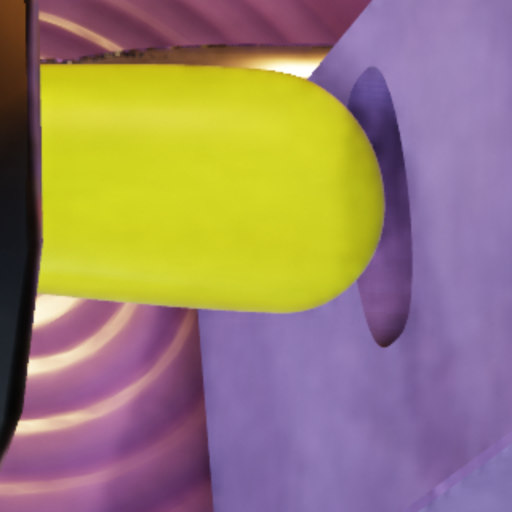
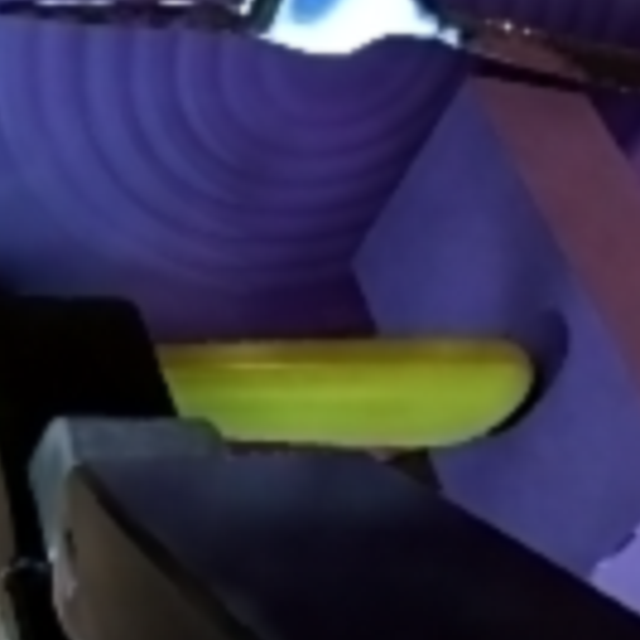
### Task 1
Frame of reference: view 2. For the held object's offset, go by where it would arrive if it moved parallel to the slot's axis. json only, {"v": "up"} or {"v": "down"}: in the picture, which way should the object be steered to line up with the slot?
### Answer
{"v": "up"}

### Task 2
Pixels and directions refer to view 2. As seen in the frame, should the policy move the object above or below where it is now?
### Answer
Above

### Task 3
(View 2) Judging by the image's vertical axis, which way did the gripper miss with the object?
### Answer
Down

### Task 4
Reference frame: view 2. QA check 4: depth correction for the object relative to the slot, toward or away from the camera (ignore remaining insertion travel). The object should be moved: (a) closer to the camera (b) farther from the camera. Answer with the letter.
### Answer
b

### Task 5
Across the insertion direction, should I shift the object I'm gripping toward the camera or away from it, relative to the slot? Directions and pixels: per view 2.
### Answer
I should shift it away from the camera.

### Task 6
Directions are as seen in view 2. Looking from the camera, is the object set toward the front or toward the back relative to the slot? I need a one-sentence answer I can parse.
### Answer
It is set toward the front.
